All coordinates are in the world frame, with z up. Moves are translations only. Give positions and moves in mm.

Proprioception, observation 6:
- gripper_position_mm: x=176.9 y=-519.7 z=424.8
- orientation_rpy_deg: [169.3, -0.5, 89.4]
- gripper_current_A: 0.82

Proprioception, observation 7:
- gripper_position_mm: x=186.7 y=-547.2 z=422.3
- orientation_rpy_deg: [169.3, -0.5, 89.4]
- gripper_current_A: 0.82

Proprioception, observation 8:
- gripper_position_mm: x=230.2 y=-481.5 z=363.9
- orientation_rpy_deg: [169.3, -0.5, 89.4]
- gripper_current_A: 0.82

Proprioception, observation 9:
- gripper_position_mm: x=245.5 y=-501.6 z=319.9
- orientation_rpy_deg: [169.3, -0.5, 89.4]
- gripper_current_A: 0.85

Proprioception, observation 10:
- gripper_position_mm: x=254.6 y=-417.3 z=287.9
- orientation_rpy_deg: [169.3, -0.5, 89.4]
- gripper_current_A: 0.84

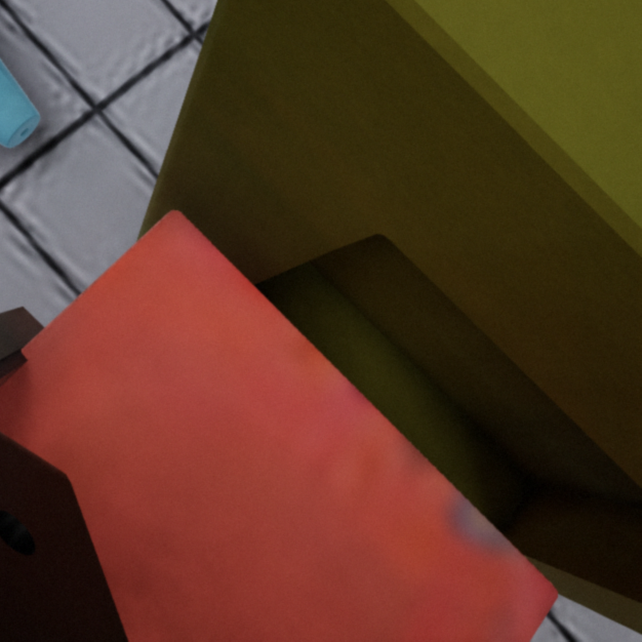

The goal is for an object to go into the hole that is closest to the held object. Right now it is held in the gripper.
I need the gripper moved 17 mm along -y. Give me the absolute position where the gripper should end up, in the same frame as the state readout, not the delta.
x=254.6 y=-434.3 z=287.9
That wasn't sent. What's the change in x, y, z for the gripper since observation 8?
x=24.4 y=64.2 z=-76.0
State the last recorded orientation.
[169.3, -0.5, 89.4]
